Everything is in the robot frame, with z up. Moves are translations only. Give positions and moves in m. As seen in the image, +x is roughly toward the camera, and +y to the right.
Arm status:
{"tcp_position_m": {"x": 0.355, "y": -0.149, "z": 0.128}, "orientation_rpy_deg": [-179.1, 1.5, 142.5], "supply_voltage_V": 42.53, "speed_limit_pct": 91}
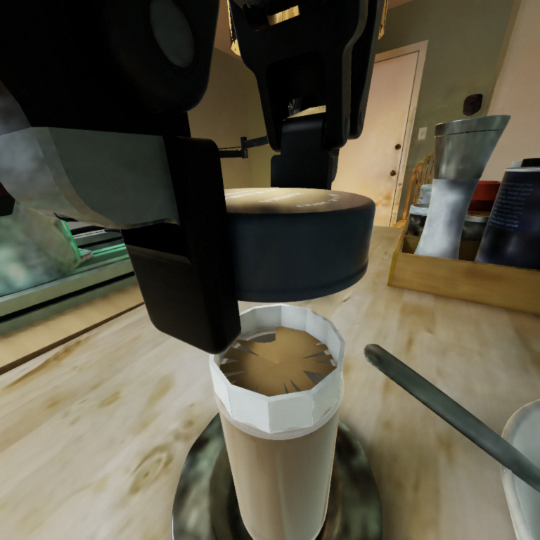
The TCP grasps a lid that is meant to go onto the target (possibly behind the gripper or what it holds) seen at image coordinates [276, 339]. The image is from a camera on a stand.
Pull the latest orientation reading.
[-179.1, 1.5, 142.5]
